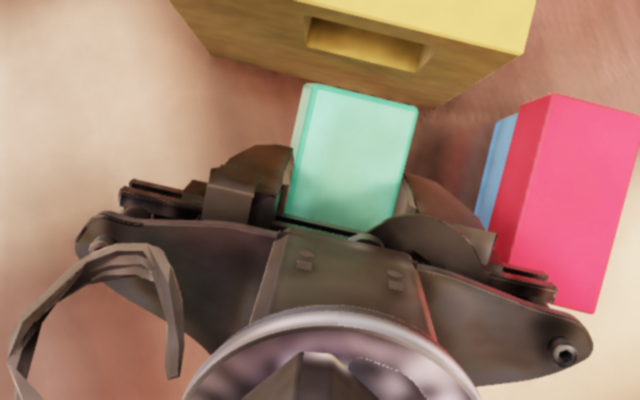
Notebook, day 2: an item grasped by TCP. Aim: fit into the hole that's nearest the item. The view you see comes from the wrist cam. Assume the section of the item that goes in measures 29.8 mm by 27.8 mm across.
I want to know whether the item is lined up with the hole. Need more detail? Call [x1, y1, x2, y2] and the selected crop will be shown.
[210, 0, 520, 310]
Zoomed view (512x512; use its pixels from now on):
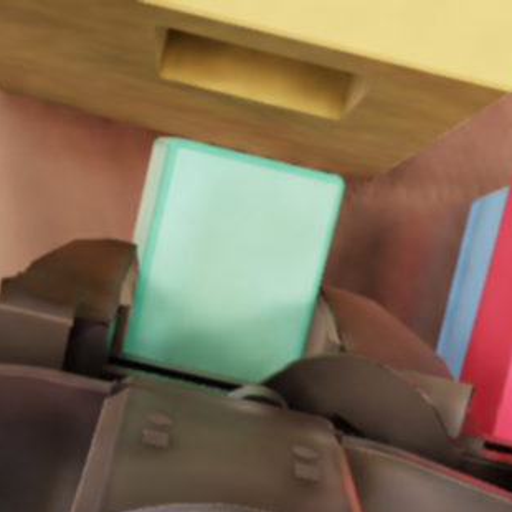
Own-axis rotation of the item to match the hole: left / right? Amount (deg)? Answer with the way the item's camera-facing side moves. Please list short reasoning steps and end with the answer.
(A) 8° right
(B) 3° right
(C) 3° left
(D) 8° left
Across its leading end, its midline runs from (162, 134) to (326, 173)
Matched to the hole, that would run from (162, 134) to (328, 174)
So it's rolled about 8° right
So: D
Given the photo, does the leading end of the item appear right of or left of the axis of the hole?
Right
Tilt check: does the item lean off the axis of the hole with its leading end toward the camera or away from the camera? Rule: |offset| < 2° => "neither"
Toward
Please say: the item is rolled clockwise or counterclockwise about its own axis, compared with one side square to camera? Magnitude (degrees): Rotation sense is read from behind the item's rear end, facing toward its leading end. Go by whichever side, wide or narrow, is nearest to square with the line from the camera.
Clockwise, 11°
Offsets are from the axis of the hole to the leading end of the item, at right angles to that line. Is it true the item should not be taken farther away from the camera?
Yes
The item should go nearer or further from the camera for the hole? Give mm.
Nearer, 11.4 mm.
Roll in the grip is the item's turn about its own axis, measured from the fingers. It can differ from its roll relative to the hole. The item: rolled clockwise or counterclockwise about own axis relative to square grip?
Clockwise
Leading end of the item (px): (245, 154)
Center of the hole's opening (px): (257, 77)
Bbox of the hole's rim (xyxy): [154, 24, 379, 121]
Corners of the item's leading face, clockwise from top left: (154, 133), (171, 135), (348, 178), (307, 170)
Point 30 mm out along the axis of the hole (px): (213, 259)
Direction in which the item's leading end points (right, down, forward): [0.23, -0.96, -0.17]
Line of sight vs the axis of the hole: 76°
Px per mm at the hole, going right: 6.2
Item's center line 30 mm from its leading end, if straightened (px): (204, 323)
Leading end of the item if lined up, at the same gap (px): (242, 141)
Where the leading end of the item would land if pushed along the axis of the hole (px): (259, 95)
